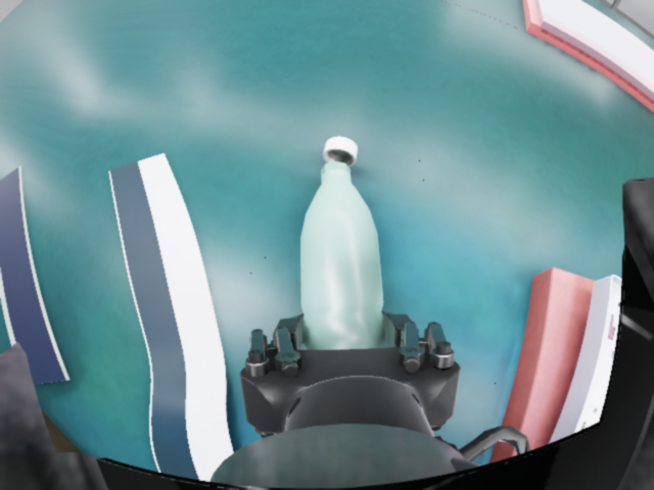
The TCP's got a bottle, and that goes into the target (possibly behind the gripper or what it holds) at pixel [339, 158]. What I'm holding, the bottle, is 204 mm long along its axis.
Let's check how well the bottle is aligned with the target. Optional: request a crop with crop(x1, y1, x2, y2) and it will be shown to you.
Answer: crop(230, 100, 420, 290)
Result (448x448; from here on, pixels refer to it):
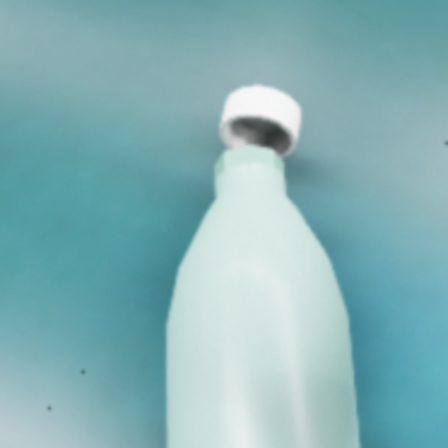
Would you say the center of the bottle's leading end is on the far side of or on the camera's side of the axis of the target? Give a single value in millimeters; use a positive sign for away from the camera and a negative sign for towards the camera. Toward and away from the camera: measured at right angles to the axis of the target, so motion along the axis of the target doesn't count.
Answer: -8
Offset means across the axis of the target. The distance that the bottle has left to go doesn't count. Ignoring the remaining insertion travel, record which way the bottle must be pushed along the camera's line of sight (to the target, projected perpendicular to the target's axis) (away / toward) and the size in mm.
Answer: Away, 8 mm
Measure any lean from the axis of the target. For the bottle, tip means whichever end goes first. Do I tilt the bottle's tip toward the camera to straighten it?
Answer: Yes.
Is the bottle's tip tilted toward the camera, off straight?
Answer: No.
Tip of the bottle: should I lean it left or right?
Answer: Right.
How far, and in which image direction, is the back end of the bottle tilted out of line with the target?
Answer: 12.6° to the right
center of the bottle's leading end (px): [249, 164]
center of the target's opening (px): [257, 138]
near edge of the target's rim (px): [261, 118]
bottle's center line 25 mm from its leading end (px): [252, 223]
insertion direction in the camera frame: [0.19, -0.93, 0.32]
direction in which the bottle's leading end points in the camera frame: [-0.03, -0.94, 0.34]
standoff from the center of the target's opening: 18 mm
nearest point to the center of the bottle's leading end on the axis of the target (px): [249, 176]
